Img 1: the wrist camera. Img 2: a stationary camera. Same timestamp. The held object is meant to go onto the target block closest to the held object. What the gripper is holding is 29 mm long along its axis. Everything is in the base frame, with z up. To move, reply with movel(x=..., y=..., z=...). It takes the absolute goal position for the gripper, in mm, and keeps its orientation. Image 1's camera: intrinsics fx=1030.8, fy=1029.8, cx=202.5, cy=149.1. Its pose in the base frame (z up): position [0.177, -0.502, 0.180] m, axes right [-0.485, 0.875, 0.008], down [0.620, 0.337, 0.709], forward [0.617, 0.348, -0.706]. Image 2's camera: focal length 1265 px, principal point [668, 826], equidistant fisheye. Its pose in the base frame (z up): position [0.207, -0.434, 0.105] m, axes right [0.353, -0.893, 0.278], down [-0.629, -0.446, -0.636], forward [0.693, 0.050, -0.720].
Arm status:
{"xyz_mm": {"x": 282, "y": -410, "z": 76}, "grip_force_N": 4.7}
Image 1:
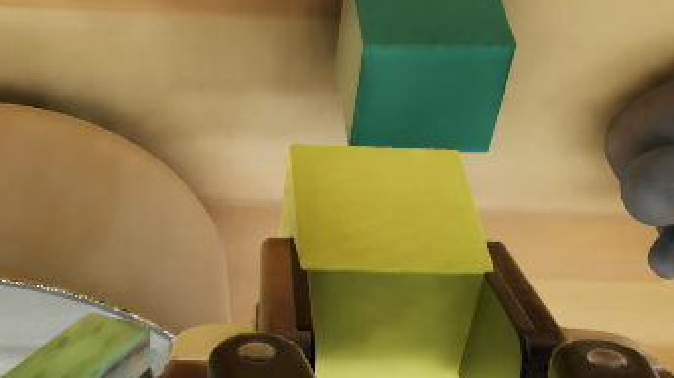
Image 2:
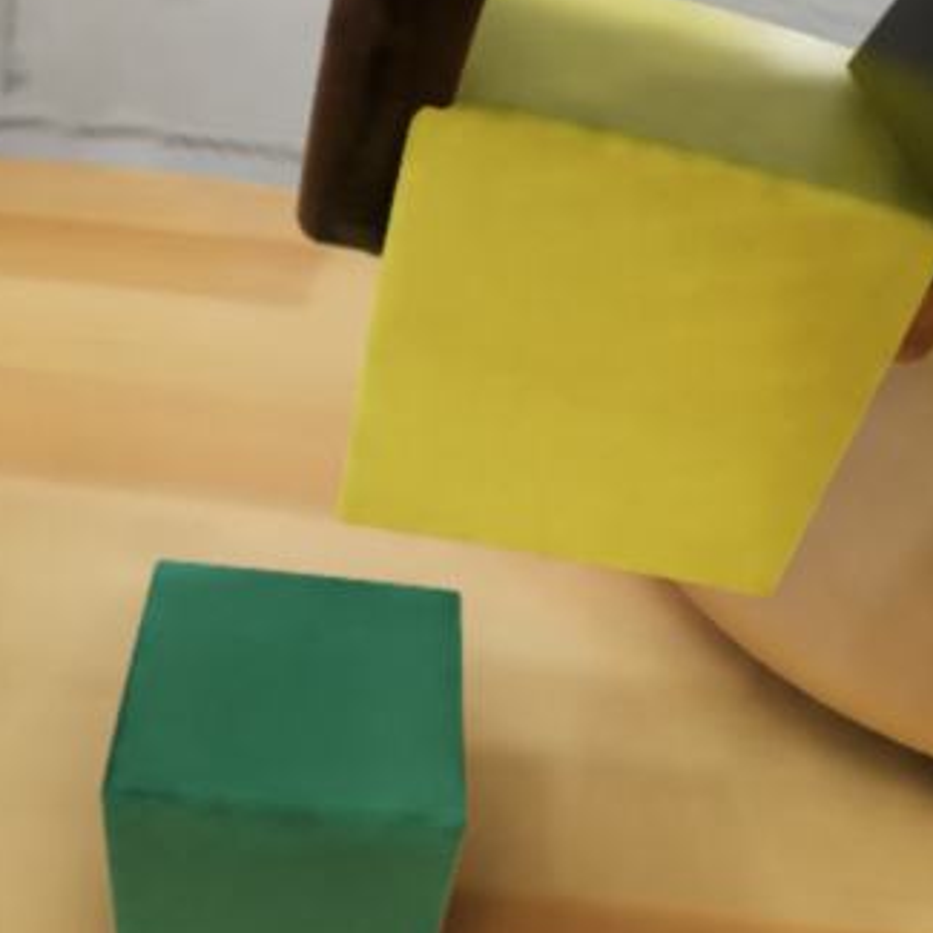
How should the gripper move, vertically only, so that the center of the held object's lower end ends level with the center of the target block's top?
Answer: movel(x=282, y=-410, z=48)

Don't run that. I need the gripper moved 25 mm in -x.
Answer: movel(x=257, y=-410, z=76)
